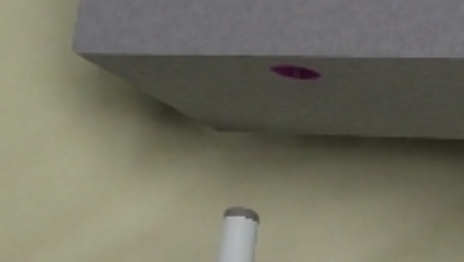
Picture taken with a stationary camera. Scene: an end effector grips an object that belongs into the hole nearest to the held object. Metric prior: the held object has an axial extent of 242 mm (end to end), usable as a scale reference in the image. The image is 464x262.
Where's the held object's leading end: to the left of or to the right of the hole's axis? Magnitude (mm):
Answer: Left, 4 mm
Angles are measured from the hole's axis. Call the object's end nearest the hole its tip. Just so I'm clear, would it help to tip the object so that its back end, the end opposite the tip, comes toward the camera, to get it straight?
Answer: No
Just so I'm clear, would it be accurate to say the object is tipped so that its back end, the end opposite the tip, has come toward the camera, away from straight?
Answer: Yes
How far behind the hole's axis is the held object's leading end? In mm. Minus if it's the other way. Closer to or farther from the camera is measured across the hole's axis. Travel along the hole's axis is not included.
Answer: 0
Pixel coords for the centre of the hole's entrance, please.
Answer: [295, 72]
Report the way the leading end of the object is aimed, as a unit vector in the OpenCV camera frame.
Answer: [0.17, -0.86, 0.47]
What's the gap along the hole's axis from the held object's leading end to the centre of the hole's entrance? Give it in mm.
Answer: 17 mm
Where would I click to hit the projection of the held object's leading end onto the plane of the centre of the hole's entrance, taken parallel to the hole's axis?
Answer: [261, 68]
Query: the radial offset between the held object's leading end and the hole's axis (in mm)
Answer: 4 mm
